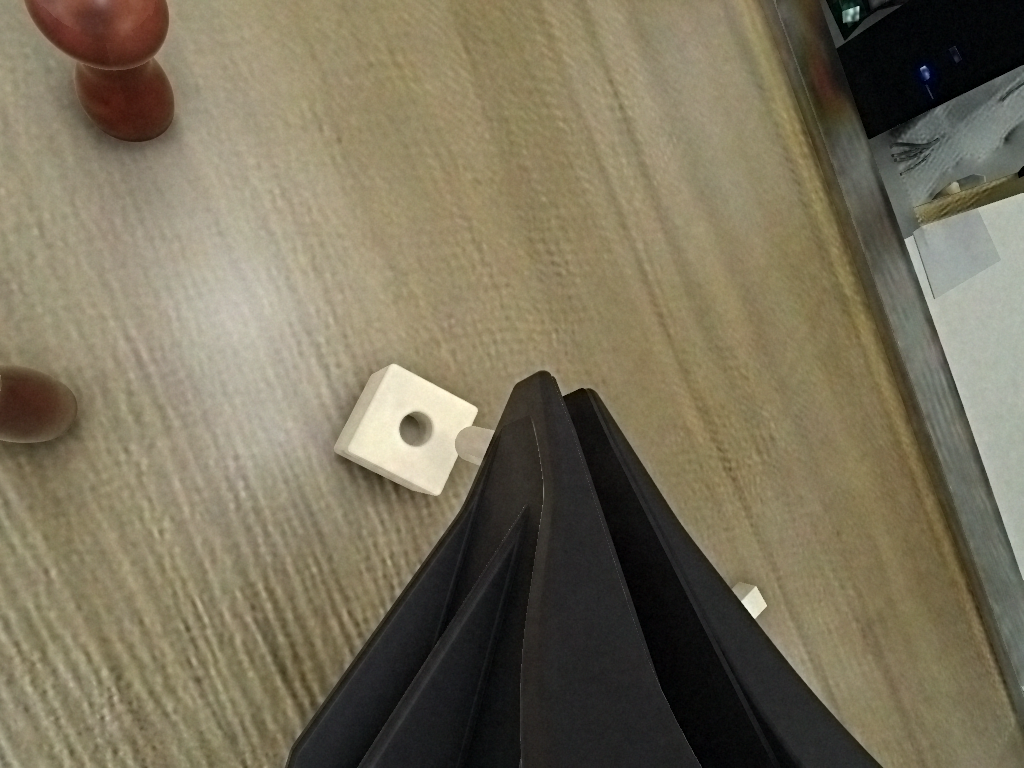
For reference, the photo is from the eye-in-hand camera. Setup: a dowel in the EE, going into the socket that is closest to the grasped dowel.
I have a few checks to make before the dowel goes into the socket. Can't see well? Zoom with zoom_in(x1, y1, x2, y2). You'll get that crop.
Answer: zoom_in(360, 370, 500, 510)
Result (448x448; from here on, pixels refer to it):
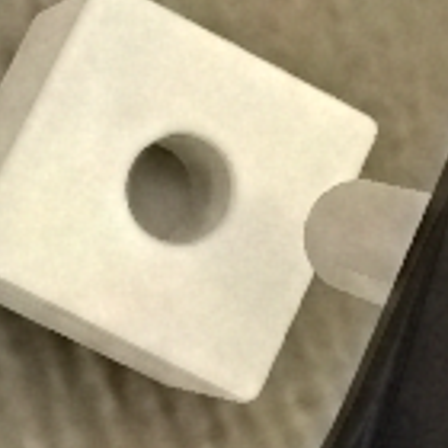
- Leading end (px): (356, 235)
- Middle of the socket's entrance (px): (182, 188)
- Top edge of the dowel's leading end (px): (354, 179)
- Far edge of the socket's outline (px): (237, 185)
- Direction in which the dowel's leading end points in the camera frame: [-0.36, -0.01, 0.93]
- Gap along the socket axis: 27.5 mm
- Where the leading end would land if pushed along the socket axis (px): (252, 237)

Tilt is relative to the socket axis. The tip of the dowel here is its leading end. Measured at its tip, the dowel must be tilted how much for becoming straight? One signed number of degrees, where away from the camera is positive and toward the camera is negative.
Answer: -3°

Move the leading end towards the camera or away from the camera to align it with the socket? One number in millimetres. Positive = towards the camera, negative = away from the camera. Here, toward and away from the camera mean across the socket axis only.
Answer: 6.4

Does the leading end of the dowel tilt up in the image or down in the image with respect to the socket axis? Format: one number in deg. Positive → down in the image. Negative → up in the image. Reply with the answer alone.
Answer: -6
